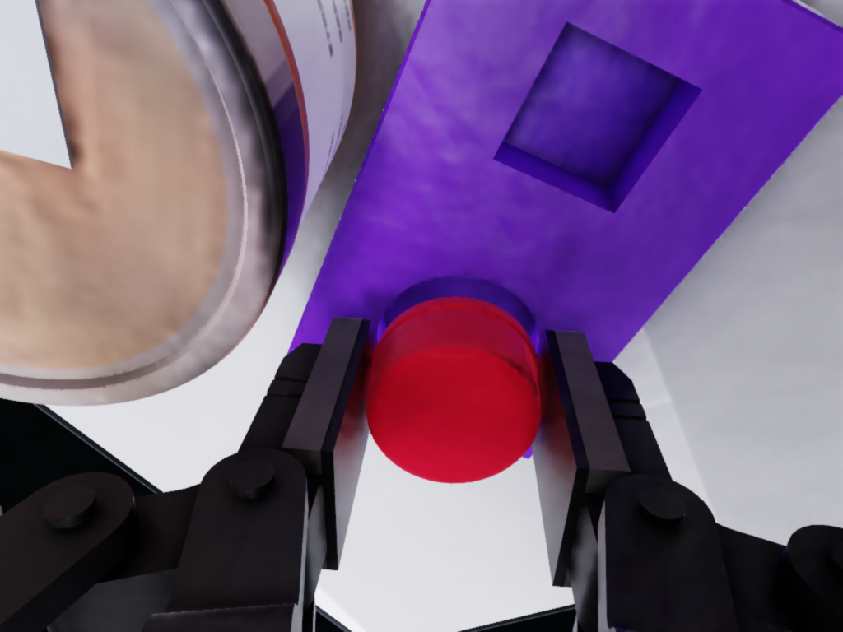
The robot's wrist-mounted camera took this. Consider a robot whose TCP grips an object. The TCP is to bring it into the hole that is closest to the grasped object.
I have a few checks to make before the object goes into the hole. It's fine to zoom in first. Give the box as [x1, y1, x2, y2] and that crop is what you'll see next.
[270, 150, 620, 500]
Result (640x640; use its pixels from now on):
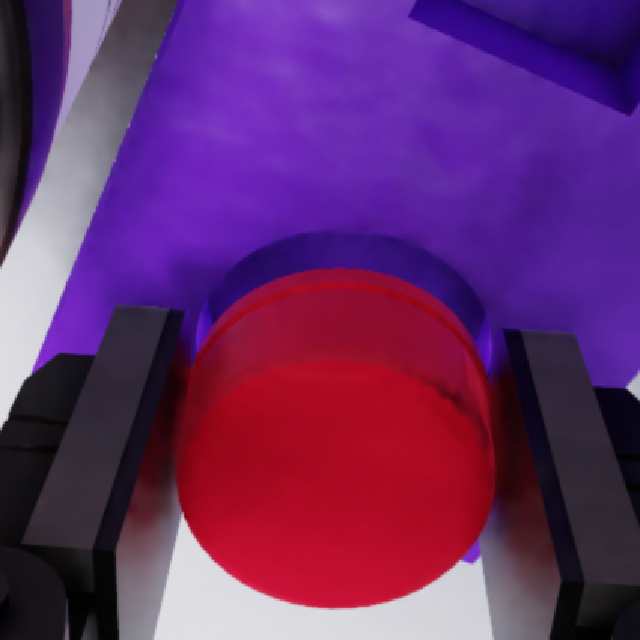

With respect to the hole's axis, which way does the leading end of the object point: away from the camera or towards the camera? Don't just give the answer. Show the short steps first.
If it were straight, the object would be seen about 43° from end-on
It's seen about 34° from end-on
Its rear end leans 43 - 34 = 9° towards the camera, so its leading end points away from the camera
Answer: Away

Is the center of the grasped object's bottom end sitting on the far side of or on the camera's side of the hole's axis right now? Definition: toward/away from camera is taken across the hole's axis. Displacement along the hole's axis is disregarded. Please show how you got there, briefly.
Leading end at (337, 401), hole at (342, 353)
Gap along the axis ≈ 11.7 mm
Pushed straight in, it lands at (342, 327)
Its miss has a component of 25.9 px towards the camera
Scale that way ≈ 7.01 px/mm
Offset = 25.9 / 7.01 = 3.7 mm
Answer: Camera's side

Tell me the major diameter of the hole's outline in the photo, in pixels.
296 px

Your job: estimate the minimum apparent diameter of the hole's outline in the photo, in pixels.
228 px

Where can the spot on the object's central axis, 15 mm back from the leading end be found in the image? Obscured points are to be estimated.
(332, 496)

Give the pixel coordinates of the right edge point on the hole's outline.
(494, 365)

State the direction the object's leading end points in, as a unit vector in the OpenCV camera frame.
[0.07, -0.49, 0.87]

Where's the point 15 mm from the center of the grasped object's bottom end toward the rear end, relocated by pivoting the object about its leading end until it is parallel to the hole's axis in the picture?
(328, 514)
